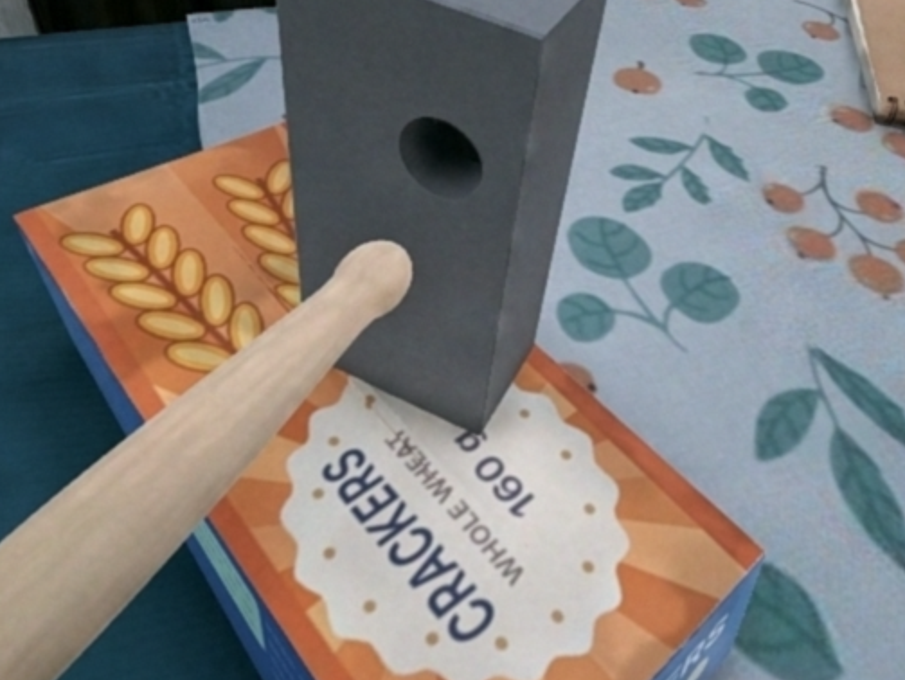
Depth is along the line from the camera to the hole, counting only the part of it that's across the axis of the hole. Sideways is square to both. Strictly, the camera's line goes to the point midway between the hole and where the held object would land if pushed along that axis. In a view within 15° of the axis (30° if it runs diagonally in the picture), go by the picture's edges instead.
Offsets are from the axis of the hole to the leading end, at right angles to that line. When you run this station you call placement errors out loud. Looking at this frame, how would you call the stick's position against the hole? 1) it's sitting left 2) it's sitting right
2
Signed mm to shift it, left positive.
5.7 mm
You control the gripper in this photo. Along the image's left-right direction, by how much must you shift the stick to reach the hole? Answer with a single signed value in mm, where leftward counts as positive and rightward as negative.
+5.7 mm
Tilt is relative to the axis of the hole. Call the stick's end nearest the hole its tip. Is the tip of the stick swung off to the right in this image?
Yes.
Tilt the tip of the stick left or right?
Left
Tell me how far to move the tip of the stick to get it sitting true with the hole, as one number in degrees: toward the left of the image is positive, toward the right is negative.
4°
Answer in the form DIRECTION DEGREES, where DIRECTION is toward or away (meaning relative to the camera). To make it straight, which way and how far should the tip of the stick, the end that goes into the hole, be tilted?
away 11
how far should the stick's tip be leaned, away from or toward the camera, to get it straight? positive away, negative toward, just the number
+11°
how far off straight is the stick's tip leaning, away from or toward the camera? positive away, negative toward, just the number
-11°
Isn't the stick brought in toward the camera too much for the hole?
No
